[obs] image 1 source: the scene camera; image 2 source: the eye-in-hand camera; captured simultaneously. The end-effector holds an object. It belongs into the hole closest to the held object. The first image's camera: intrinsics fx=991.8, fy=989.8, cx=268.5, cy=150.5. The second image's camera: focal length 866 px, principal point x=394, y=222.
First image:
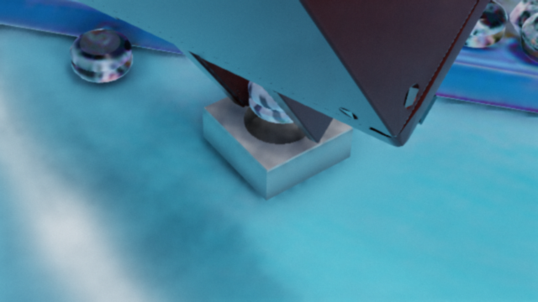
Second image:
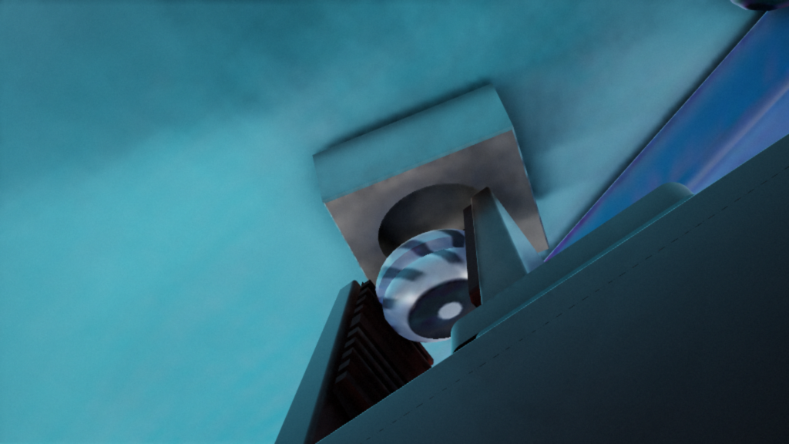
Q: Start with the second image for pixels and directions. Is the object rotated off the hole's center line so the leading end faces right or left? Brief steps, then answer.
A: Leading end at x=429, y=263
10 mm back along its center line: x=446, y=302
If it were straight, that would be at x=442, y=303
The difference has a component of 4.5 px right
At about 5.61 px/mm, that's 4.5 / 5.61 = 0.8 mm
Its rear end leans asin(0.8 / 10) = 5° that way, so its leading end points left
So: left
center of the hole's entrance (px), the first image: x=278, y=119
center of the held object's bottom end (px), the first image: x=283, y=107
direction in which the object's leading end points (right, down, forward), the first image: [0.01, 0.77, 0.64]
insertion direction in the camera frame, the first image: [-0.02, 0.71, 0.70]
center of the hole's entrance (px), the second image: x=437, y=228
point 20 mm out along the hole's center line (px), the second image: x=463, y=306
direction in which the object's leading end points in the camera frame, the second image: [-0.28, -0.67, 0.69]
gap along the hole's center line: 8.4 mm
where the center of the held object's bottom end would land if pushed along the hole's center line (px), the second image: x=419, y=232
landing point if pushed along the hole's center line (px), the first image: x=282, y=126
